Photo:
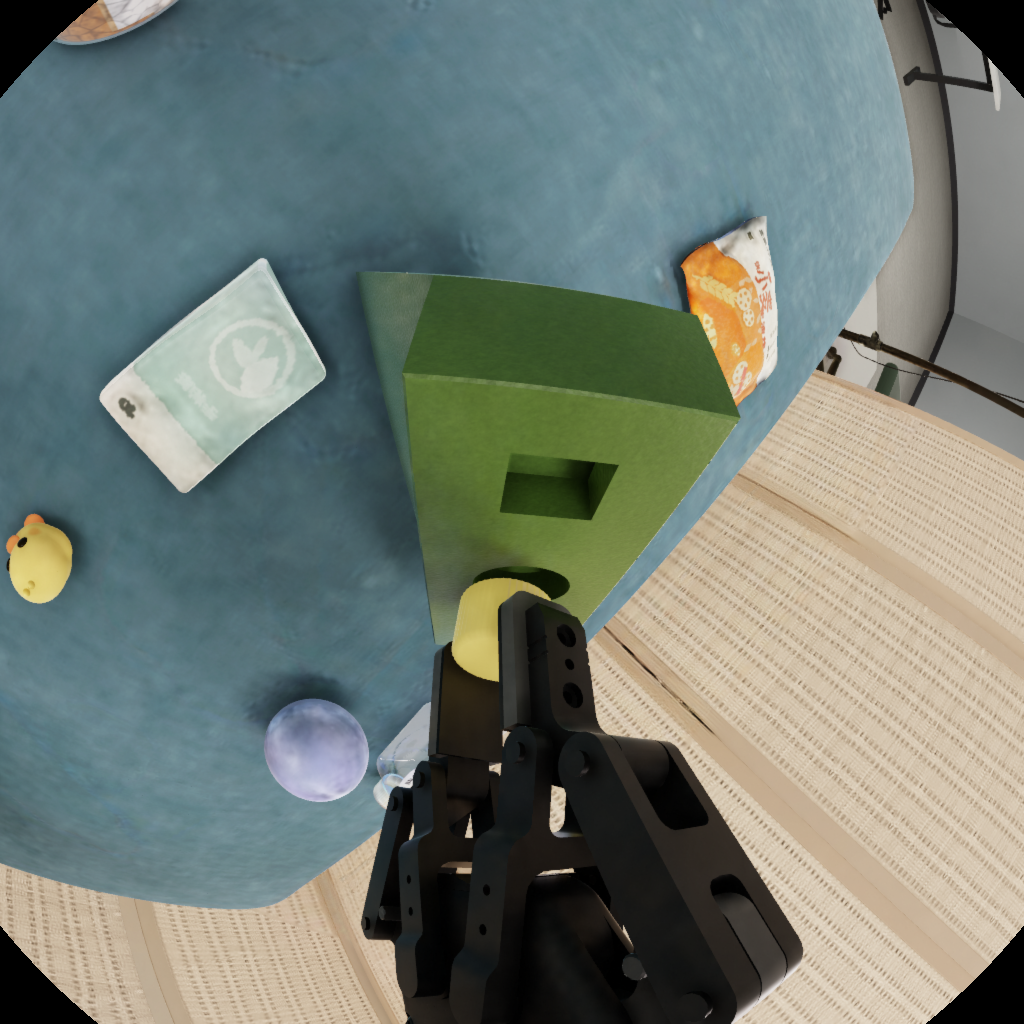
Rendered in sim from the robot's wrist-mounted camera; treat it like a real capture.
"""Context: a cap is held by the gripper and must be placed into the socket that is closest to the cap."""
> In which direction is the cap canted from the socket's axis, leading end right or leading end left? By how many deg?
3 deg right
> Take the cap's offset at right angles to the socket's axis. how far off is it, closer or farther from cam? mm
farther, 3.1 mm
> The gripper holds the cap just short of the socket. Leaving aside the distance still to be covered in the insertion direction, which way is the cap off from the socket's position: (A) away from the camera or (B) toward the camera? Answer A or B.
A
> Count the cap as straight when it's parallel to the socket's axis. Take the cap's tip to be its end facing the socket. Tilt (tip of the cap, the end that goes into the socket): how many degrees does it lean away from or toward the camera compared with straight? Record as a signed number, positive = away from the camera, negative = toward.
17°
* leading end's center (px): (507, 607)
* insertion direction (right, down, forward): [0.03, -0.85, 0.53]
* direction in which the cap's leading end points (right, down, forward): [0.09, -0.65, 0.75]
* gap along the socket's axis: 6.2 mm
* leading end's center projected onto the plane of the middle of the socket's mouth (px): (507, 589)
